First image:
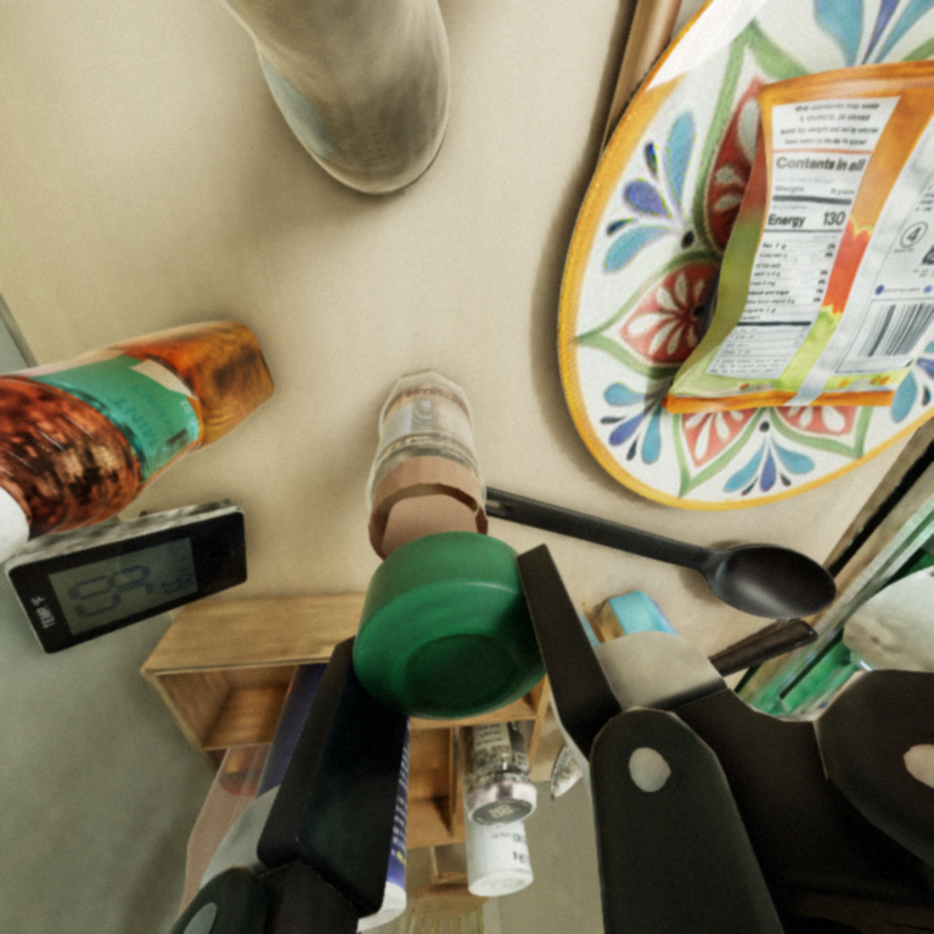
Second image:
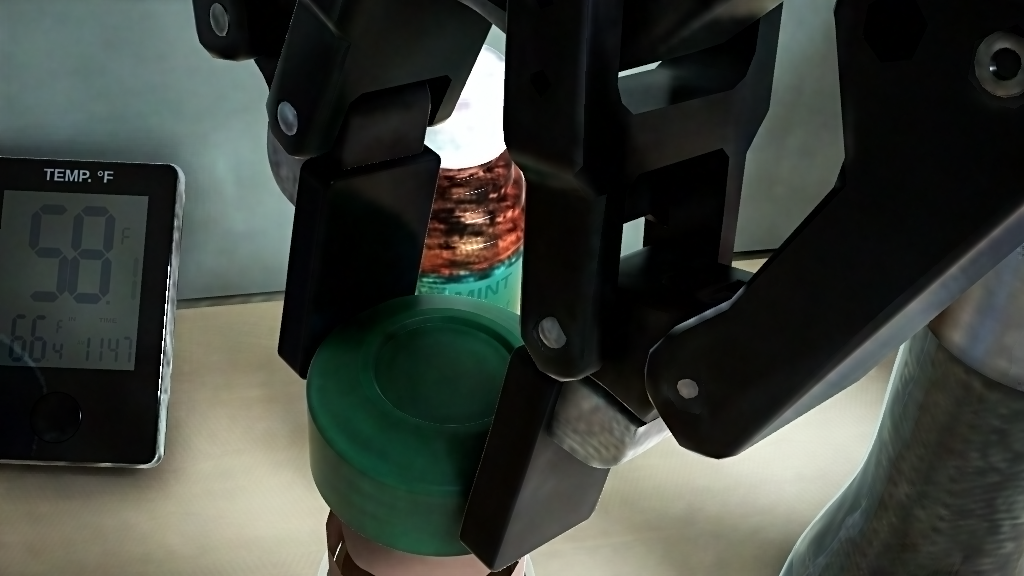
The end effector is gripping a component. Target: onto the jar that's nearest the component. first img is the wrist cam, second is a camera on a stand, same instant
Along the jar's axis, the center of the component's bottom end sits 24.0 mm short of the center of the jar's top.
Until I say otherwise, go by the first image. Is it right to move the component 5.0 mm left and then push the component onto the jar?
Not yet. Tilt the component's tail end 3.6° to the far side, pivoting on its leading end. Then make that move, and slide it straight on.
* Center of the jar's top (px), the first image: (430, 536)
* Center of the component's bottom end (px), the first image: (452, 599)
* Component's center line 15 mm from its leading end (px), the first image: (457, 655)
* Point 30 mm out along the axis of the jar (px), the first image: (432, 623)
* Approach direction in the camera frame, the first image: [-0.10, -0.49, 0.86]
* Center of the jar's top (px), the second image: (427, 521)
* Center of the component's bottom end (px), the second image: (437, 453)
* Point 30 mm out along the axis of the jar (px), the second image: (429, 405)
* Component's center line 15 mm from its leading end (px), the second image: (445, 387)
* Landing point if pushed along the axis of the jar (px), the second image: (435, 544)
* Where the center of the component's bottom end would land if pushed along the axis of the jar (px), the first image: (447, 534)
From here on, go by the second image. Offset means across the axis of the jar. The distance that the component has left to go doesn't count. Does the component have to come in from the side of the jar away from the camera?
No
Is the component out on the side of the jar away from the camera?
No
